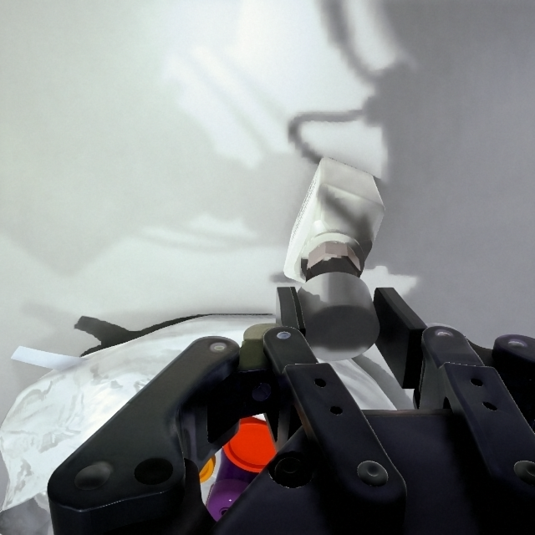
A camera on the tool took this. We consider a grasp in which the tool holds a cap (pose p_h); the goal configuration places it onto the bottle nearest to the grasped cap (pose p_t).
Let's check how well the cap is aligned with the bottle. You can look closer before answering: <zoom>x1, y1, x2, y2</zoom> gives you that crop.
<zoom>270, 190, 430, 350</zoom>
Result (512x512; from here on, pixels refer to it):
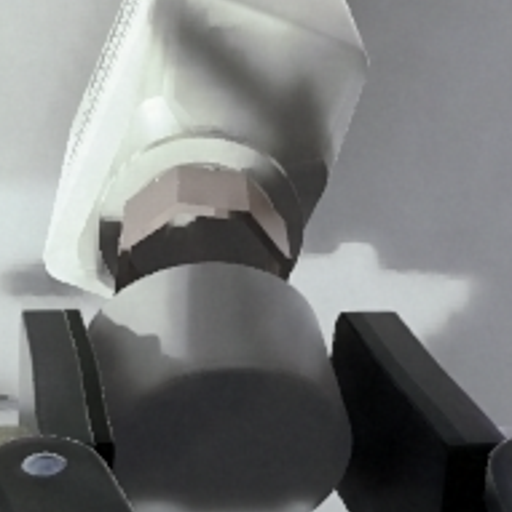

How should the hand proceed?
Swing the cap's tail end 8 degrees to the left and 13 degrees nearer to the camera, pivoting on its leading end. Then slide it straight on.

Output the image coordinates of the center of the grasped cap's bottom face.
(199, 357)

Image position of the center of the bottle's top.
(200, 284)

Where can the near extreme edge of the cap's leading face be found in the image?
(201, 262)

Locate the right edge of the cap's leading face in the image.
(321, 345)

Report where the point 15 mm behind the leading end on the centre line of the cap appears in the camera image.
(218, 445)

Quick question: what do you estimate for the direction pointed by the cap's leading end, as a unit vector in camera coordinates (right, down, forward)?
[-0.03, -0.61, 0.79]

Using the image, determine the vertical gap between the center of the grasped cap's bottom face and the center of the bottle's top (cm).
2.06 cm

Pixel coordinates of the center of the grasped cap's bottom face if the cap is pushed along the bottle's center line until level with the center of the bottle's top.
(197, 283)
